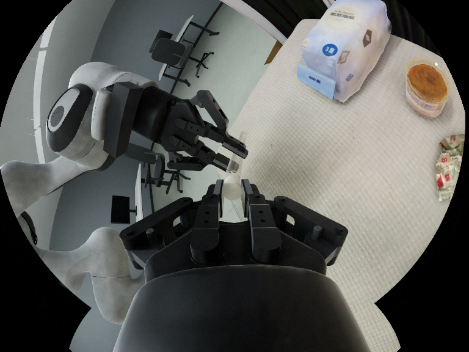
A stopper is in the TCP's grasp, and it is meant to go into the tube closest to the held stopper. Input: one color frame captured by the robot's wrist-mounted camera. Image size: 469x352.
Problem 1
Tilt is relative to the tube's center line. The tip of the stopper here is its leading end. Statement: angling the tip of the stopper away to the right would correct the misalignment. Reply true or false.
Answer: true
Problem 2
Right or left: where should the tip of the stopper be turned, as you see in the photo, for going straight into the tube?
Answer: right
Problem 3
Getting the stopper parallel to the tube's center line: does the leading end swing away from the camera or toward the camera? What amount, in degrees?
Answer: 13° toward
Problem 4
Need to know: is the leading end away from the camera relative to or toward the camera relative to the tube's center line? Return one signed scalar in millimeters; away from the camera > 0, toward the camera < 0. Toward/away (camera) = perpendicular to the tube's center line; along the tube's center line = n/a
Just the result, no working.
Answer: 1.6
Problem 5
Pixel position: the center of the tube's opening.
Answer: [232, 178]
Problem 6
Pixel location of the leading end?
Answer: [231, 181]
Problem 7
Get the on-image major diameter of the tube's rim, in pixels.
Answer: 15
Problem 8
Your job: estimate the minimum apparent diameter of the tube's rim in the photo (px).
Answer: 13
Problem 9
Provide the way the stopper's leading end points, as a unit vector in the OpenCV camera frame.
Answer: [-0.03, -0.30, 0.95]
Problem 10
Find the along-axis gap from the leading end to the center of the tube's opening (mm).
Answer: 3.9
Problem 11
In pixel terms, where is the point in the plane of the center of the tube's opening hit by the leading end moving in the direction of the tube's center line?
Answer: [232, 179]
